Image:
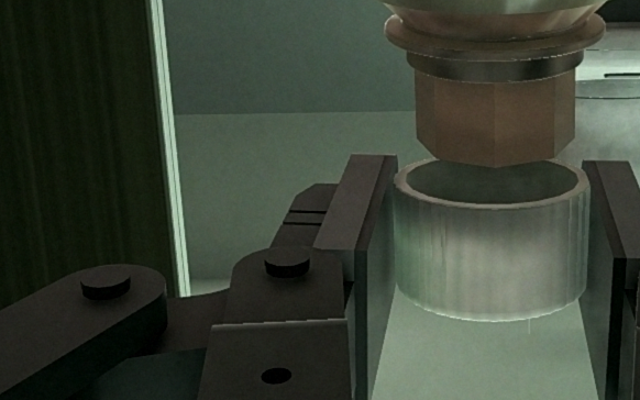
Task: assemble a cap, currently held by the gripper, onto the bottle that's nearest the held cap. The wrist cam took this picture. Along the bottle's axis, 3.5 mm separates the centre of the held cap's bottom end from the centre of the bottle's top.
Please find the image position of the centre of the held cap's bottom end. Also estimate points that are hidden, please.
(491, 177)
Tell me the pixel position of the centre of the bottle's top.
(495, 138)
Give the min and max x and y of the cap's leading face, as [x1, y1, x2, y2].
[392, 151, 591, 208]
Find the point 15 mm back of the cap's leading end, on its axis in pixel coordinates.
(491, 276)
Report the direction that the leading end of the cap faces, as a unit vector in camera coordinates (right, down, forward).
[0.00, -0.99, -0.17]
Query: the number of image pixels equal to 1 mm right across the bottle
6.7
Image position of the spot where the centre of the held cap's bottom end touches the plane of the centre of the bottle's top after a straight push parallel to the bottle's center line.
(491, 154)
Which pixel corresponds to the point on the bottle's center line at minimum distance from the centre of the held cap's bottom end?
(495, 160)
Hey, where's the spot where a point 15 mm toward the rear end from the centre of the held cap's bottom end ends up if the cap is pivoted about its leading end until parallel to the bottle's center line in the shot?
(492, 271)
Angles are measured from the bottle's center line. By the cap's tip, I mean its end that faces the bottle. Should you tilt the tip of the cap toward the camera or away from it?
toward
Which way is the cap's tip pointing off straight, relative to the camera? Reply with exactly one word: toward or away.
away
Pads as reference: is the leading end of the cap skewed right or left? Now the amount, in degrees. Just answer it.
left, 1°
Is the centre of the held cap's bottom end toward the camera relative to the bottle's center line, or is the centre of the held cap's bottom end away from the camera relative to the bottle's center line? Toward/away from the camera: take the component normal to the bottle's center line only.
toward
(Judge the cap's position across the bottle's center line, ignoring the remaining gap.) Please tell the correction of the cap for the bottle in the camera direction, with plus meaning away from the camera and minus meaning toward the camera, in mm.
+6.7 mm
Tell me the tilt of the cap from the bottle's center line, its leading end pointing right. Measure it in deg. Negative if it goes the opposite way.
1
